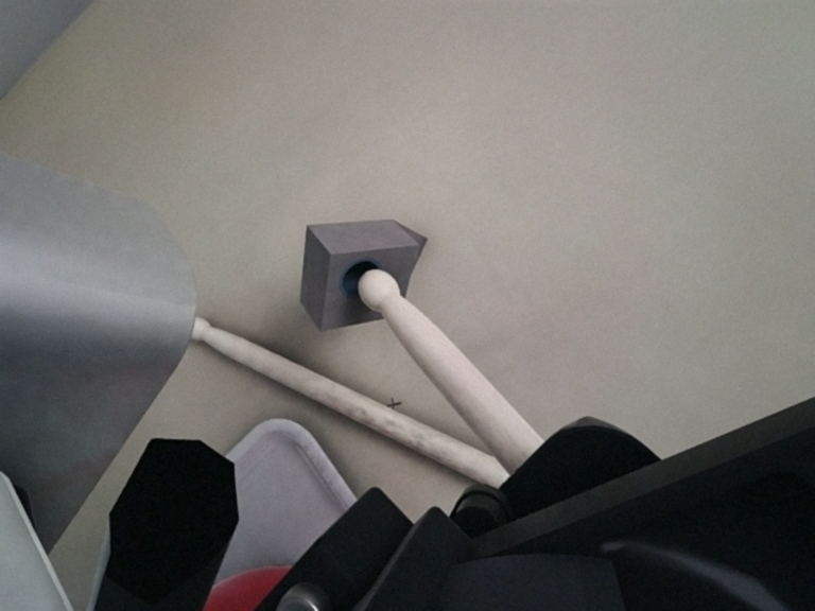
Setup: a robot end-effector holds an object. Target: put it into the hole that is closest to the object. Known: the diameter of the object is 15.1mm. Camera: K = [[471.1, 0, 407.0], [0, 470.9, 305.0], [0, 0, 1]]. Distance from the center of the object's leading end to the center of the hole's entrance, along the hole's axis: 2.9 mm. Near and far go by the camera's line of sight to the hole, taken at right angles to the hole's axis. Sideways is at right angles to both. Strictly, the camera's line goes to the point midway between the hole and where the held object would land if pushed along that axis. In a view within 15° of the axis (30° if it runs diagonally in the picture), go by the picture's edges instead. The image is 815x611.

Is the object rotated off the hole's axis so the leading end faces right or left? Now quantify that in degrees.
0°

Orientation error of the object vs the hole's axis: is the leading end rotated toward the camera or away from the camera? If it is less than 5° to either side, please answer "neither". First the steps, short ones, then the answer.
Leading end at [366, 276]
50 mm back along its center line: [439, 359]
If it were straight, that would be at [433, 353]
The difference has a component of 9.9 px away from the camera
At about 1.59 px/mm, that's 9.9 / 1.59 = 6.2 mm
Its rear end leans asin(6.2 / 50) = 7° that way, so its leading end points toward the camera
Final answer: toward

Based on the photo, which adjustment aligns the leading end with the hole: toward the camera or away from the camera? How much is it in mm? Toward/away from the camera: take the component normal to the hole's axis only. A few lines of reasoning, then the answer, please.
Leading end at [366, 276], hole at [361, 278]
Gap along the axis ≈ 2.9 mm
Pushed straight in, it lands at [362, 272]
Its miss has a component of 3.6 px toward the camera
Scale that way ≈ 1.76 px/mm
Offset = 3.6 / 1.76 = 2.0 mm
Final answer: 2.0 mm away
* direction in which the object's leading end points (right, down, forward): [-0.57, -0.62, 0.54]
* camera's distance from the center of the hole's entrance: 19.7 cm
